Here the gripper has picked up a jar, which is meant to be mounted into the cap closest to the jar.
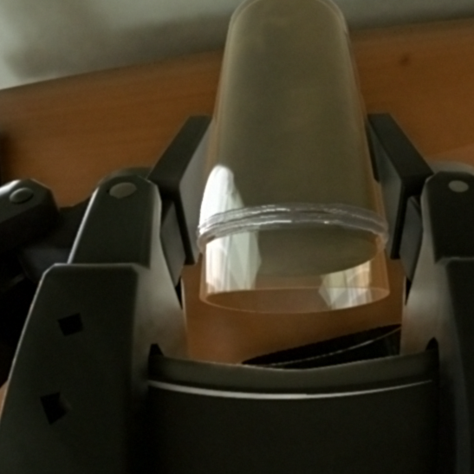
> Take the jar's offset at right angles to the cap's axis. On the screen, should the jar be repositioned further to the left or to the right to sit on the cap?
It should be repositioned further to the right.

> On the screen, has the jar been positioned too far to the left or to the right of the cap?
It has been positioned too far to the left.

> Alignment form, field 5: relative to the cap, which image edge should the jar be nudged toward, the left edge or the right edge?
Right edge

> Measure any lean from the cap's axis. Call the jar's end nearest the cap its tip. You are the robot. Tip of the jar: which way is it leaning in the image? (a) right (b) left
b

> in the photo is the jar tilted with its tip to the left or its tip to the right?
left

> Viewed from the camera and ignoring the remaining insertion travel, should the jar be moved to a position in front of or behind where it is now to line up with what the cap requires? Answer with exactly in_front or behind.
behind

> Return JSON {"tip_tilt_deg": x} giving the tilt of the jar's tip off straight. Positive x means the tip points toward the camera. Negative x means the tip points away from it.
{"tip_tilt_deg": 6}

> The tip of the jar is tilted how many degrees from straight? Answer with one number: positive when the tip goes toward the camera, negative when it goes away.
+6°

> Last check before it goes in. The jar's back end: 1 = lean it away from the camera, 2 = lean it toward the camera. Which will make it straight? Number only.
2
